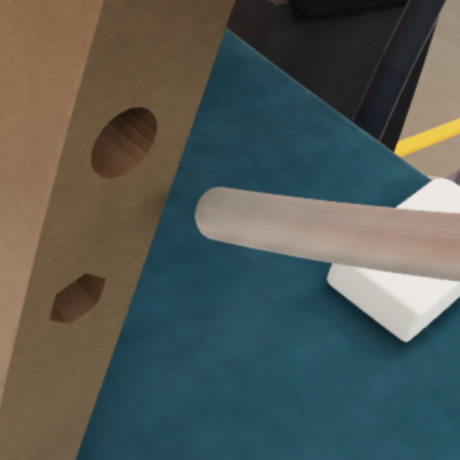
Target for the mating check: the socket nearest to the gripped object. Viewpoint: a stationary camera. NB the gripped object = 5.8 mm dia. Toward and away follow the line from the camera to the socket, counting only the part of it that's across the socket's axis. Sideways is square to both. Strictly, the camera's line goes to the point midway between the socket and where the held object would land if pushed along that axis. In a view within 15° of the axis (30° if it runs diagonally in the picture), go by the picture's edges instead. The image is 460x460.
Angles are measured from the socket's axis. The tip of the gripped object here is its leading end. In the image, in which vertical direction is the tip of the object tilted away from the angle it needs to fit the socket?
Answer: Down
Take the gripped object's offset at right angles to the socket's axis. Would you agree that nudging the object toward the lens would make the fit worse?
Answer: No
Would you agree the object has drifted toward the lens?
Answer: No
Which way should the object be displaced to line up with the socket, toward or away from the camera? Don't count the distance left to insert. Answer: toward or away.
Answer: toward
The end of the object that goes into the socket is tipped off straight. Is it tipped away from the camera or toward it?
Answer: away
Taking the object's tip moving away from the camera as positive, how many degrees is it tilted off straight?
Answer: 22°
